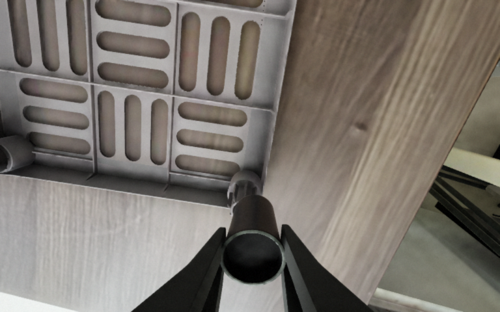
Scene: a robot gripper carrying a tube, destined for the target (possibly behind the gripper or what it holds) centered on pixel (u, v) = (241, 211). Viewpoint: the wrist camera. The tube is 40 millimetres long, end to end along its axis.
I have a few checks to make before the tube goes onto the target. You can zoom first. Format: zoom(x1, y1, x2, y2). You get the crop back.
zoom(190, 170, 300, 280)
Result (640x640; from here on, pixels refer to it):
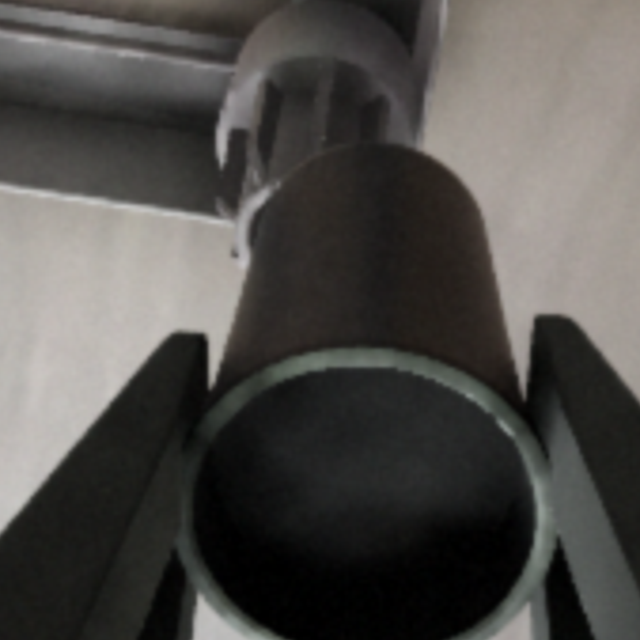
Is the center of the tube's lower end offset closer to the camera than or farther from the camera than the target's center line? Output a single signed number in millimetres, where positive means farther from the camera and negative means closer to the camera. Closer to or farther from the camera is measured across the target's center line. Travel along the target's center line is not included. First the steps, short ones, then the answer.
Leading end at (372, 238), target at (300, 237)
Gap along the axis ≈ 4.8 mm
Pushed straight on, it lands at (374, 215)
Its miss has a component of 29.5 px closer to the camera
Scale that way ≈ 8.66 px/mm
Offset = 29.5 / 8.66 = 3.4 mm
=> -3.4
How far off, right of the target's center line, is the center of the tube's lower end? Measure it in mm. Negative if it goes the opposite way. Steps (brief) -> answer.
Leading end at (372, 238), target at (300, 237)
Gap along the axis ≈ 4.8 mm
Pushed straight on, it lands at (374, 215)
Its miss has a component of 70.6 px right
Scale that way ≈ 9.64 px/mm
Offset = 70.6 / 9.64 = 7.3 mm
=> 7.3
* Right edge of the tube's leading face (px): (485, 250)
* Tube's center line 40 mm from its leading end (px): (363, 519)
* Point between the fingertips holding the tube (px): (367, 381)
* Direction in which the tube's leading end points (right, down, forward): [0.03, -0.27, 0.96]
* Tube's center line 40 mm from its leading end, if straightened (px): (358, 522)
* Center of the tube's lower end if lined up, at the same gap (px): (297, 261)
